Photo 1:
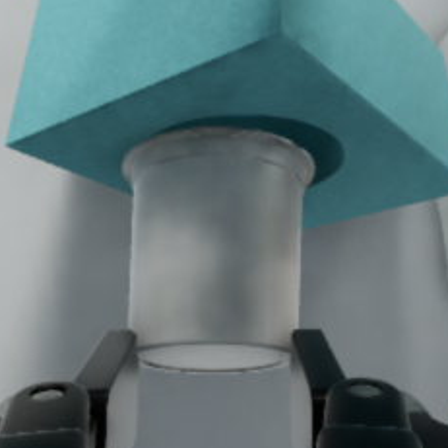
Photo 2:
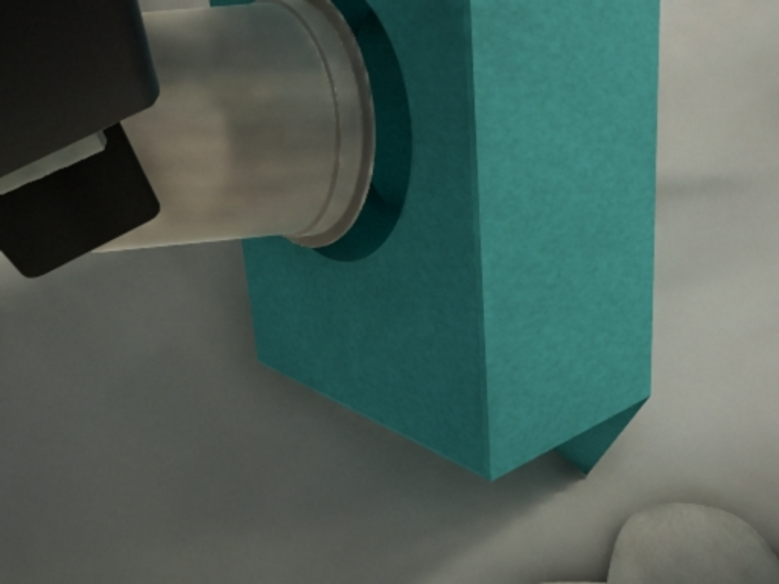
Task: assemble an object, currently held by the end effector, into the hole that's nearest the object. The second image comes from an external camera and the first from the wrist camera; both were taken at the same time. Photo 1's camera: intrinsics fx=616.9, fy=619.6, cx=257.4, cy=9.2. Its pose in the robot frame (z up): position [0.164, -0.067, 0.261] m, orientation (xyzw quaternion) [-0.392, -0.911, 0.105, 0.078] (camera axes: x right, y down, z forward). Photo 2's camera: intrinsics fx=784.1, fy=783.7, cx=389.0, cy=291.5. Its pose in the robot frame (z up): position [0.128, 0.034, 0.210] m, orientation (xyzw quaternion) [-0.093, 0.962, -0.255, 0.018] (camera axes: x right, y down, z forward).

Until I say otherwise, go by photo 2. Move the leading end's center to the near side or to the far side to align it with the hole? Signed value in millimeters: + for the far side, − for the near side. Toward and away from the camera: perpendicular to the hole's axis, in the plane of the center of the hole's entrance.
-6.6
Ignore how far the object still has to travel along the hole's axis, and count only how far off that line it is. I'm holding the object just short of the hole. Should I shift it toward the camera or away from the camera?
I should shift it toward the camera.
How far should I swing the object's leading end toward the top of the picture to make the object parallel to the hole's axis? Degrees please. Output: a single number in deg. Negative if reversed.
2
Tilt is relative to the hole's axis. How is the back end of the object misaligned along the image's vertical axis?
Tilted up
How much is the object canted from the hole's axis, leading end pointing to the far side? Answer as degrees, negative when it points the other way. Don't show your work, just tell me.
1
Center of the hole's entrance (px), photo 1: (241, 161)
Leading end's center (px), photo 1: (219, 171)
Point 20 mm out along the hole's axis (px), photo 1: (241, 240)
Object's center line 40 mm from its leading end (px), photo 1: (213, 340)
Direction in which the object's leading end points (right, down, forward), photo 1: [-0.01, -0.78, 0.62]
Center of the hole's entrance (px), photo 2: (320, 124)
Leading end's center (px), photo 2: (297, 120)
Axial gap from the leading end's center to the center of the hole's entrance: 1.0 mm
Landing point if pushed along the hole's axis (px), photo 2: (301, 119)
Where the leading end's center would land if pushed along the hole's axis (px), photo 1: (219, 167)
